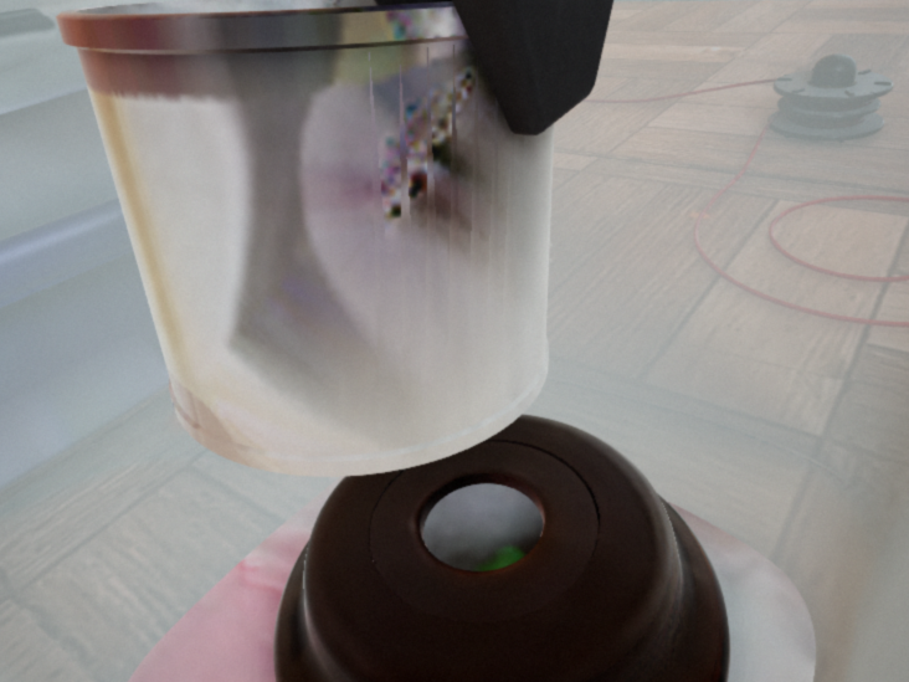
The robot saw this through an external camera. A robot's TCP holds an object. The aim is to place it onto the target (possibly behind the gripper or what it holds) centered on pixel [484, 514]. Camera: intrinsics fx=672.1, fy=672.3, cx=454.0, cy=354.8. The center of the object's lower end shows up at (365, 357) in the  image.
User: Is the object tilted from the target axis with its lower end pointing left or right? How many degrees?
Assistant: Left, 5 deg
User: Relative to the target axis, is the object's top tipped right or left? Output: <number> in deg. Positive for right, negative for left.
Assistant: 5
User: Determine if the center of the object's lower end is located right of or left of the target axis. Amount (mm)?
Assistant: Left, 15.6 mm
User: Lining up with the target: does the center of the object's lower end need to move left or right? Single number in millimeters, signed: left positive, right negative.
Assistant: -15.6
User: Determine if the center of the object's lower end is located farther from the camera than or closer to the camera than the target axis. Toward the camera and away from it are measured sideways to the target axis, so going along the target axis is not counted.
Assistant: Farther
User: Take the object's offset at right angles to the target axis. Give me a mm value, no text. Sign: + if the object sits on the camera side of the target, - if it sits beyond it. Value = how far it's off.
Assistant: -17.0
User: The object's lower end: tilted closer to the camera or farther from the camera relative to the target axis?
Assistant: Closer
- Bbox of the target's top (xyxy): [351, 425, 620, 636]
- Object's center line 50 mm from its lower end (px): (329, 39)
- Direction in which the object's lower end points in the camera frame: [0.03, 0.87, 0.50]
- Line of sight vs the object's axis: 60 deg
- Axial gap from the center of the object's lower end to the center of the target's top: 26.0 mm
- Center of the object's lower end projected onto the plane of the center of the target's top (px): (389, 464)
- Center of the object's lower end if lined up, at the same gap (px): (470, 400)
